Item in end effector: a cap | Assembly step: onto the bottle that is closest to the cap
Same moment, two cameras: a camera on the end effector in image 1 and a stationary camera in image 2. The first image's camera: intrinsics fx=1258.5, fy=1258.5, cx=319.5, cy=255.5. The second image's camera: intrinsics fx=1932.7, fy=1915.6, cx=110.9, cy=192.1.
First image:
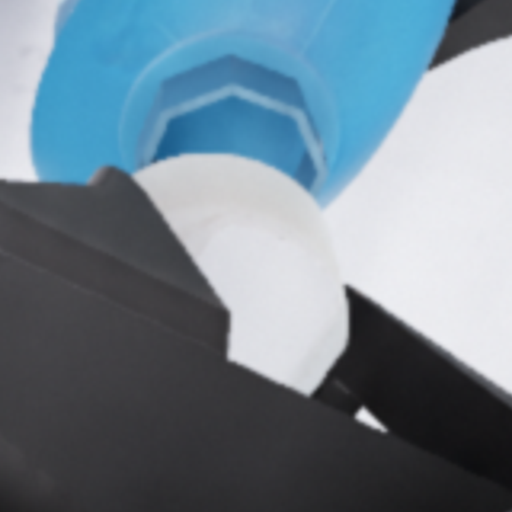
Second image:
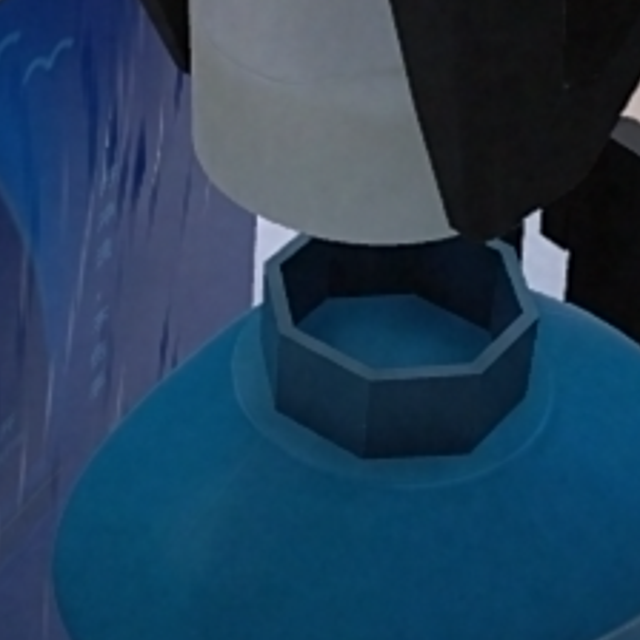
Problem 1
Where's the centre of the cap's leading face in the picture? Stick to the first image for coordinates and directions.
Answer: (209, 266)

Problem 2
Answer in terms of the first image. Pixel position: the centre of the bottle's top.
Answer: (232, 174)

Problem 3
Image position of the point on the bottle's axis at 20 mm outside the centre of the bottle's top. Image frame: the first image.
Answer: (239, 248)

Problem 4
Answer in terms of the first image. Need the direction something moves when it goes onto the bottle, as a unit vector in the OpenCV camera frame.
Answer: [-0.10, -0.51, 0.85]

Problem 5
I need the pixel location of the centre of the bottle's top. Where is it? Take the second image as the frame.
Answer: (399, 288)

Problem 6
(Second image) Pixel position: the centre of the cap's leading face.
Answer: (370, 133)

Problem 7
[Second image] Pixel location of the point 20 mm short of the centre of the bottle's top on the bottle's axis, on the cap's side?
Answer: (417, 122)

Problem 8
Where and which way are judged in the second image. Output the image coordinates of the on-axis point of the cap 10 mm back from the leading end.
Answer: (377, 39)

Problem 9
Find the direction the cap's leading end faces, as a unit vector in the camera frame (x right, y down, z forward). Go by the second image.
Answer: [0.02, 0.79, 0.61]

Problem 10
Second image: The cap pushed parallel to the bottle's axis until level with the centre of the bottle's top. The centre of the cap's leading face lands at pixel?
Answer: (355, 298)

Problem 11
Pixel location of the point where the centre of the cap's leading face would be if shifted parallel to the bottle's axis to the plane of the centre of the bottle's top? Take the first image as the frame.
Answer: (205, 192)

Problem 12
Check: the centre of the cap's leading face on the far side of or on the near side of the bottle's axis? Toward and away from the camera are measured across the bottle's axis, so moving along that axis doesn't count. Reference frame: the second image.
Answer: Near side

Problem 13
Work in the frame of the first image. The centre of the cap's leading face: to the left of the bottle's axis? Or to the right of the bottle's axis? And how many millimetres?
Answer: 3.9 mm left
